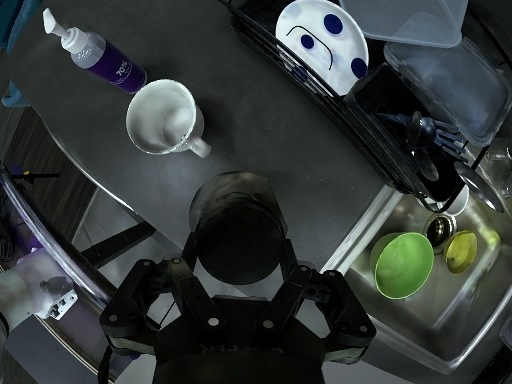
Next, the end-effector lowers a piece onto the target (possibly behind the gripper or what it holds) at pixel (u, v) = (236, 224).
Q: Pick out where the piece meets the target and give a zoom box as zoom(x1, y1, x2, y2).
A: zoom(160, 140, 320, 300)
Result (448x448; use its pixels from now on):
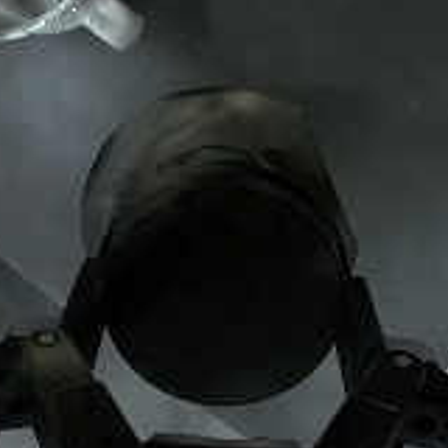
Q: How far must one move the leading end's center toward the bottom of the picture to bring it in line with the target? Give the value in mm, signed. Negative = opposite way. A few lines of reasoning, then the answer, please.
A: Leading end at [223, 279], target at [214, 237]
Gap along the axis ≈ 38.7 mm
Pushed straight on, it lands at [232, 249]
Its miss has a component of 11.2 px toward the bottom of the picture
Scale that way ≈ 2.79 px/mm
Offset = 11.2 / 2.79 = 4.0 mm
=> -4.0
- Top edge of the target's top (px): [213, 147]
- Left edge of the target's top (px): [125, 236]
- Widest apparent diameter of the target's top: 181 px
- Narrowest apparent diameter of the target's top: 172 px
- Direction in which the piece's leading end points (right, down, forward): [-0.06, -0.22, 0.97]
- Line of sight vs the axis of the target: 14°
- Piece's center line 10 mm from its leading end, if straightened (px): [220, 289]
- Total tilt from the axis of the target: 9°
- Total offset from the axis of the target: 7.4 mm
